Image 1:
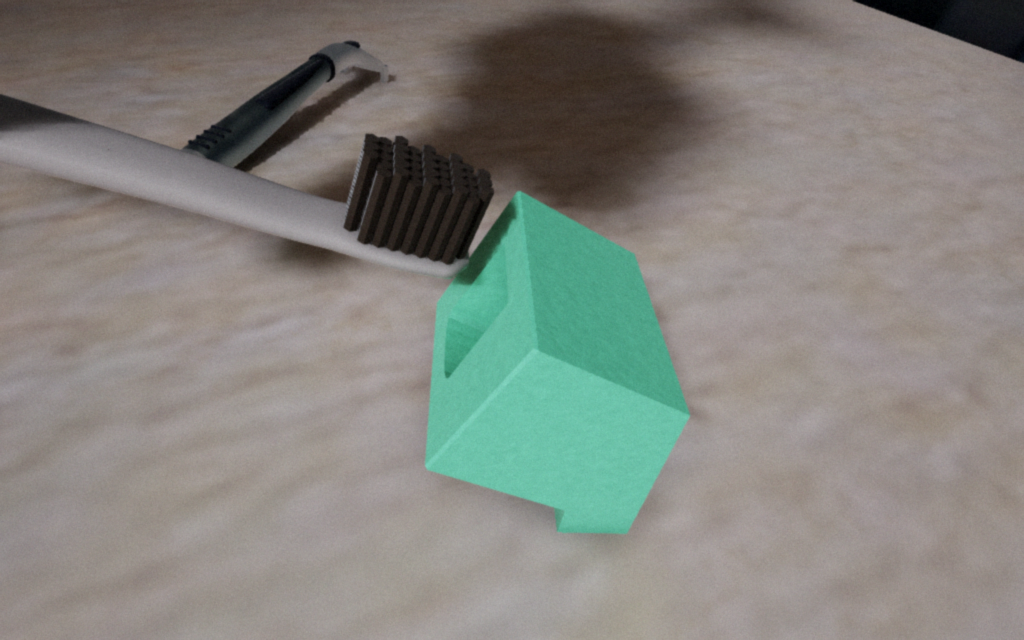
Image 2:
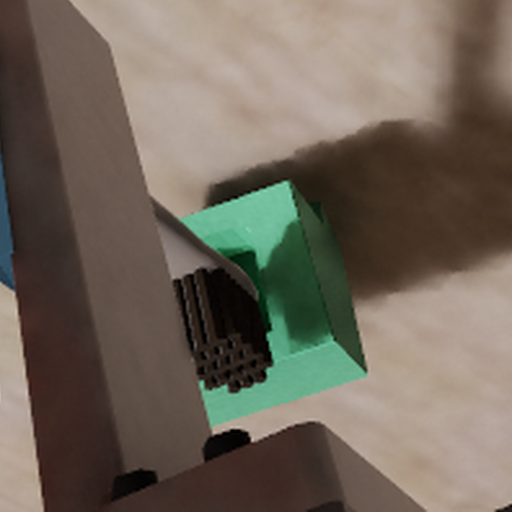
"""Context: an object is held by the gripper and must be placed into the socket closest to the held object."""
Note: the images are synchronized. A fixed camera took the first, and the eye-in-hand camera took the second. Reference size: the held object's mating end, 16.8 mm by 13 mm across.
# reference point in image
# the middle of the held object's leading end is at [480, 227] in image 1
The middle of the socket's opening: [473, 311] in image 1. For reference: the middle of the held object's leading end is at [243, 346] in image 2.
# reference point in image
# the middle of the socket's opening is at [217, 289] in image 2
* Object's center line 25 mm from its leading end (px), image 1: [322, 183]
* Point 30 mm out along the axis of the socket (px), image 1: [305, 238]
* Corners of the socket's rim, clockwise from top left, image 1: [504, 240], [508, 305], [443, 384], [446, 316]
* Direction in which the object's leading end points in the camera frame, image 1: [0.91, 0.20, 0.37]
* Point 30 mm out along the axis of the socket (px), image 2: [159, 239]
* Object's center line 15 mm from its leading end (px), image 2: [206, 313]
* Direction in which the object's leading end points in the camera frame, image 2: [0.42, 0.54, 0.73]
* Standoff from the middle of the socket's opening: 6.6 mm
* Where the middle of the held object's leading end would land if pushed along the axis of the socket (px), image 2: [254, 354]
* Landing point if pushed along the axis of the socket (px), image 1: [514, 244]
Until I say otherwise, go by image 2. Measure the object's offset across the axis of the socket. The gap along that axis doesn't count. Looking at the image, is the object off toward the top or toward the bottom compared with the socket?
It's off toward the bottom of the image.
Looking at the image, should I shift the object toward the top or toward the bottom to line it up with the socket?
Shift it toward the top of the image.
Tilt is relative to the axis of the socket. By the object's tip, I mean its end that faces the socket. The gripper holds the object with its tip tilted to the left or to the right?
The tip is tilted to the right.
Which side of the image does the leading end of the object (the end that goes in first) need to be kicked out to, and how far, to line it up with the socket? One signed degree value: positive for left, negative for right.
7.3°
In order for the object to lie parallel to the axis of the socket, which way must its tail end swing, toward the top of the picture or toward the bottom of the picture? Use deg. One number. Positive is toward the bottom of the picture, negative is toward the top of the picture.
8.0
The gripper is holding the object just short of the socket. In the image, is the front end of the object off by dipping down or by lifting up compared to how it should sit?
down
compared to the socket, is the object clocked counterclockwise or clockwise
counterclockwise
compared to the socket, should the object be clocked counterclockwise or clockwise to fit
clockwise
